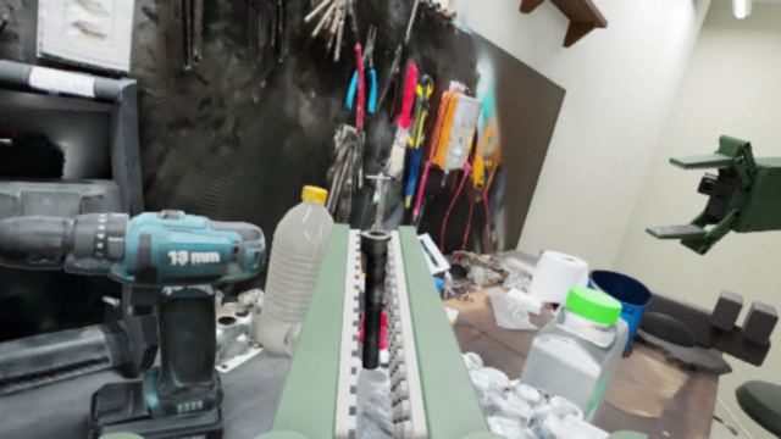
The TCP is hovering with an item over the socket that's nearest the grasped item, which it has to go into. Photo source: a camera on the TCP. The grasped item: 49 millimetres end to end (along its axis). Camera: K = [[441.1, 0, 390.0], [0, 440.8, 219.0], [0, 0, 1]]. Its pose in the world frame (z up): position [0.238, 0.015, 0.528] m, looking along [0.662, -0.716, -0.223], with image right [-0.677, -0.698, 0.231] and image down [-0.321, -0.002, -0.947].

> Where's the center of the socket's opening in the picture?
[376, 375]
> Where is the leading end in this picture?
[369, 367]
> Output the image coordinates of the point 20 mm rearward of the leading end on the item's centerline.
[372, 317]
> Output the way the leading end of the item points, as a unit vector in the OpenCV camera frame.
[-0.06, 0.91, 0.42]
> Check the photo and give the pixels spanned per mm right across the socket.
3.1
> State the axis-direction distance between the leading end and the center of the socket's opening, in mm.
1.1 mm
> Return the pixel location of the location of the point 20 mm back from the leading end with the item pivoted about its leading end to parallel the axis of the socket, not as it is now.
[383, 312]
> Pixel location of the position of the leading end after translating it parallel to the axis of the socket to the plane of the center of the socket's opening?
[369, 370]
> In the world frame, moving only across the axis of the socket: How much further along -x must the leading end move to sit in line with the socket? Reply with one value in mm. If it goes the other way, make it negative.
3.1
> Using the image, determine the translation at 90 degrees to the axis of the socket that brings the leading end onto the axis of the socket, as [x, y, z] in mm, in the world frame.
[-3.1, -0.6, 0.0]
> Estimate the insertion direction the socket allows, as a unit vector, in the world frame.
[0.00, 0.00, -1.00]
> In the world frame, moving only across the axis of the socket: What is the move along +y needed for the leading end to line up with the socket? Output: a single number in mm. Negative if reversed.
-0.6
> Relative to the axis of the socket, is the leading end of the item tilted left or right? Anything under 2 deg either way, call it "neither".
right
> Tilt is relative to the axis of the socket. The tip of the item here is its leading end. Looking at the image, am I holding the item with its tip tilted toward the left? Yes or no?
No
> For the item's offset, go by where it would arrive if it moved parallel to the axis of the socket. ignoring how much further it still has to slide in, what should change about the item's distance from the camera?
make it closer
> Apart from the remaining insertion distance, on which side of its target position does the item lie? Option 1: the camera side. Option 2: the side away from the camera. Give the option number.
2
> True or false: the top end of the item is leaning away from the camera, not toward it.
False
